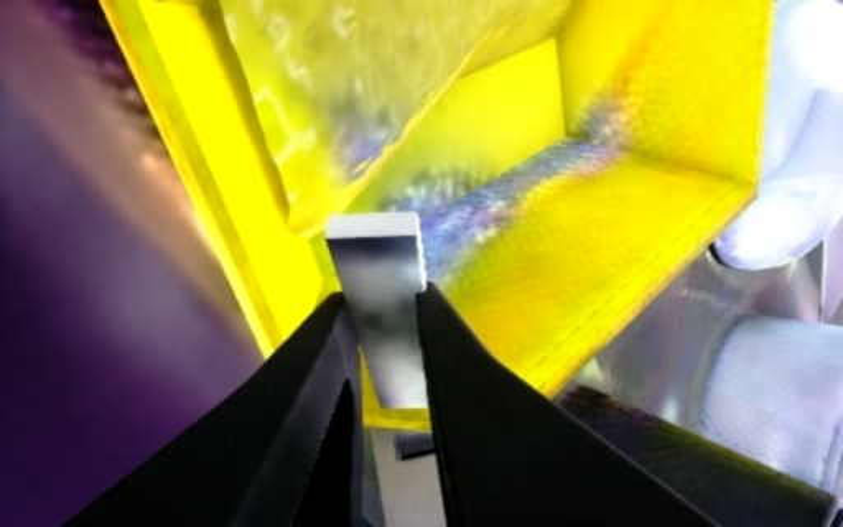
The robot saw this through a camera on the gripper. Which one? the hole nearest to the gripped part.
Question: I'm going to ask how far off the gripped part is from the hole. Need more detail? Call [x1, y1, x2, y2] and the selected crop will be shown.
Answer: [290, 220, 560, 490]
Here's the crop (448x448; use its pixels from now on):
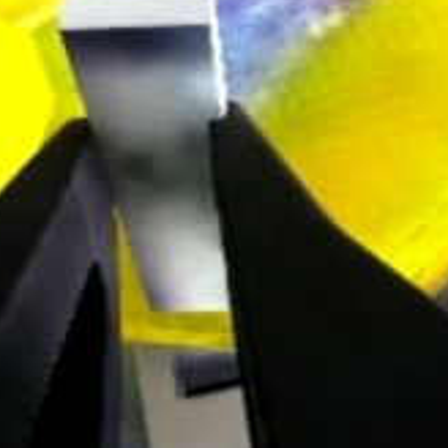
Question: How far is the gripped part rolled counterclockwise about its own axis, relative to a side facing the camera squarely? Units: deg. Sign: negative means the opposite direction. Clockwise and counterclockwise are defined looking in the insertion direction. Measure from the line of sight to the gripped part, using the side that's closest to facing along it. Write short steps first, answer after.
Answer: Across its leading end, its midline runs from (150, 295) to (249, 294)
Square to the camera, that would run from (151, 306) to (247, 283)
So it's rolled about 13° clockwise
Final answer: -13
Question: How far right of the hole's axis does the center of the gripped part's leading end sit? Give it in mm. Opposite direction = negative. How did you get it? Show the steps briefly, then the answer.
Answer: Leading end at (199, 295), hole at (221, 367)
Gap along the axis ≈ 30.5 mm
Pushed straight in, it lands at (210, 343)
Its miss has a component of 10.4 px left
Scale that way ≈ 6.23 px/mm
Offset = 10.4 / 6.23 = 1.7 mm
Final answer: -1.7
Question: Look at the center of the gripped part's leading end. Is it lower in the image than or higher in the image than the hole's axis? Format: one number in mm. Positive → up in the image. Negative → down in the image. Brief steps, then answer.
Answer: Leading end at (199, 295), hole at (221, 367)
Gap along the axis ≈ 30.5 mm
Pushed straight in, it lands at (210, 343)
Its miss has a component of 24.7 px up in the image
Scale that way ≈ 6.42 px/mm
Offset = 24.7 / 6.42 = 3.8 mm
Final answer: 3.8
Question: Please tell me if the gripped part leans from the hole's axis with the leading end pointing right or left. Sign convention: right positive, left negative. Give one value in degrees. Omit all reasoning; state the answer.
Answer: 2
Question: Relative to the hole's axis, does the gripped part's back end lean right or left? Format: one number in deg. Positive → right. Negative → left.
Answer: -2
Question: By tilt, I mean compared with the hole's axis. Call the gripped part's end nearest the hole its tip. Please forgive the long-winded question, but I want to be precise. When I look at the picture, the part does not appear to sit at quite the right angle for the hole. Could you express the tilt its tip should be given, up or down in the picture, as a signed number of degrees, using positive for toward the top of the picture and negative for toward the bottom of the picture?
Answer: +11°
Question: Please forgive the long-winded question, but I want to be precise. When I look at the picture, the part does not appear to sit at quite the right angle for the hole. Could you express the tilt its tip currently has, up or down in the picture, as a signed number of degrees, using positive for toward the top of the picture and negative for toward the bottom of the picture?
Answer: -11°
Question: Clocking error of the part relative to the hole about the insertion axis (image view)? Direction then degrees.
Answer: CW 12 deg
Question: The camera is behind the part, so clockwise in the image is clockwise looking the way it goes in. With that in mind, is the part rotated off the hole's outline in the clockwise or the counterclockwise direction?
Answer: It's rotated off in the clockwise direction.
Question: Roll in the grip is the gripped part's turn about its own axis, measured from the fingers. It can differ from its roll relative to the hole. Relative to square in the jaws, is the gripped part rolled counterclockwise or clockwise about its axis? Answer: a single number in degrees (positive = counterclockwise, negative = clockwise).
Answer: -6
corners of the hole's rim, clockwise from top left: (169, 356), (263, 335), (273, 379), (177, 400)
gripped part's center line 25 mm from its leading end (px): (177, 194)
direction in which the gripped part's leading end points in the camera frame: [0.08, 0.64, 0.77]
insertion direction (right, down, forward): [0.04, 0.47, 0.88]
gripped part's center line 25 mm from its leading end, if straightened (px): (185, 235)
